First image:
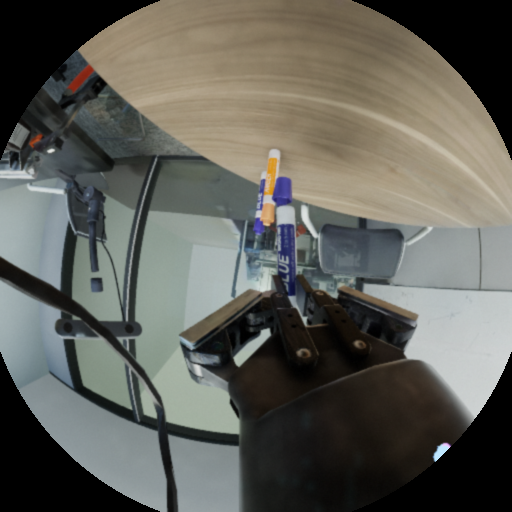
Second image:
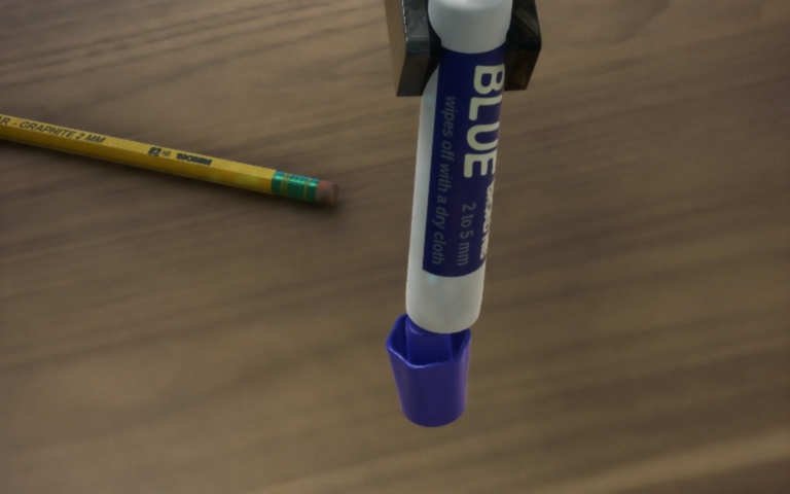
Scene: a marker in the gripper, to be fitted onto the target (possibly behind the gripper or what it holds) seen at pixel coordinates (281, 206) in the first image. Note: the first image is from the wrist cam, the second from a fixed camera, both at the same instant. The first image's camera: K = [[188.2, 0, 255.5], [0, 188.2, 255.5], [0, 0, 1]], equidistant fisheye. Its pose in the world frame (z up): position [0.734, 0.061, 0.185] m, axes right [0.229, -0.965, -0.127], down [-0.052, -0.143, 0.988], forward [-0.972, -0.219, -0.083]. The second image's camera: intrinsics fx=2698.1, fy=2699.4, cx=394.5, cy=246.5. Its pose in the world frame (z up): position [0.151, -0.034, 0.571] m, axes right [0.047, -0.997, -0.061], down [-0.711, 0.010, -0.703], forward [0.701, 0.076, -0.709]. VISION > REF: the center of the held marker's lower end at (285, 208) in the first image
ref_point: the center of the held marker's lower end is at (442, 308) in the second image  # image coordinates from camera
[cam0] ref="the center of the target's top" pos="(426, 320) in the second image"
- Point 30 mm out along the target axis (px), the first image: (278, 236)
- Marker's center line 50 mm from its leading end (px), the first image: (287, 261)
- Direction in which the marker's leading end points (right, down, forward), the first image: [0.00, -0.99, 0.13]
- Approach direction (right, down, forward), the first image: [0.13, -0.99, 0.08]
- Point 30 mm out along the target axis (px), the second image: (419, 227)
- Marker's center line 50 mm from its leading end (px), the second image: (457, 139)
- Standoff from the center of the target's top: 2.2 mm
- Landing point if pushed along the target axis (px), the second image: (443, 315)
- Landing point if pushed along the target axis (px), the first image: (285, 206)

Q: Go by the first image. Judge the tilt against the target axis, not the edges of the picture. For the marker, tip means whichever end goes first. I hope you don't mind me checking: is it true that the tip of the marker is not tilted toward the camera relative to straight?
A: Yes

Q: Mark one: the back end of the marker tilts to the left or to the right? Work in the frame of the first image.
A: right

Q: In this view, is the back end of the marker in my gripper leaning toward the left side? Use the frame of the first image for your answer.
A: No

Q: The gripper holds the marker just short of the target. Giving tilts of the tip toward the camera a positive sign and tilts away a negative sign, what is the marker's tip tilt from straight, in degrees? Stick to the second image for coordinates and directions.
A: +4°

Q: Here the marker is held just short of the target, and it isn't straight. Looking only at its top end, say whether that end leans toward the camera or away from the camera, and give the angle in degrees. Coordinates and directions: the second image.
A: Away from the camera, 4°
